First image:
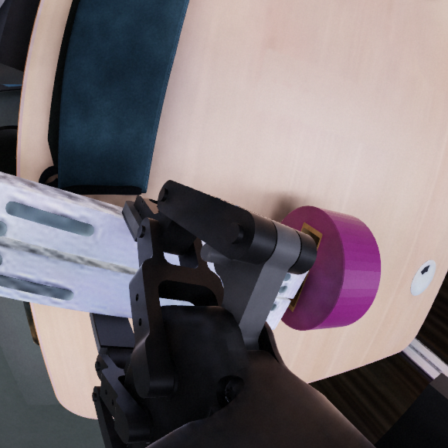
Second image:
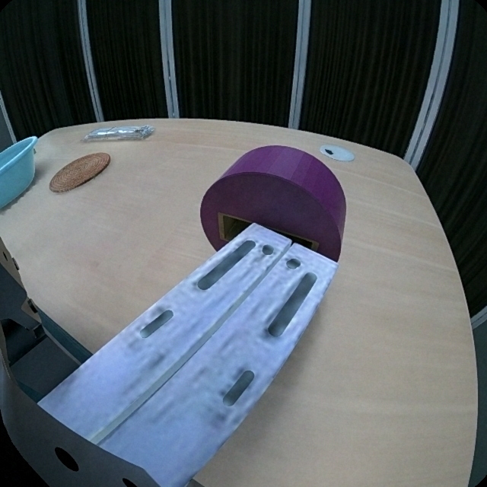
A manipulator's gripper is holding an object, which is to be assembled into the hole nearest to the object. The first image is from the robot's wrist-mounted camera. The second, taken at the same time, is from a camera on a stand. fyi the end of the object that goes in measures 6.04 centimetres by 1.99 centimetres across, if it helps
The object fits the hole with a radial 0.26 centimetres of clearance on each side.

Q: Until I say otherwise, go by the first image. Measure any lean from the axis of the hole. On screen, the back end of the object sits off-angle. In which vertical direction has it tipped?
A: Up
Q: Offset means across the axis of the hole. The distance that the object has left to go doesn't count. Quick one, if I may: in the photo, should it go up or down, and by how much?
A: Up, 23.4 mm
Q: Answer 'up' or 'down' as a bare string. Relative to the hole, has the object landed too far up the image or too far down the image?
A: down
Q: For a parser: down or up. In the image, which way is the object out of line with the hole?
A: down
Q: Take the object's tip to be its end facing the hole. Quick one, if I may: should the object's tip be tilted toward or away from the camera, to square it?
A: Toward
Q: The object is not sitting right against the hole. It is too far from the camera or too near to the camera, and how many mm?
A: Too far from the camera, by 2.9 mm.
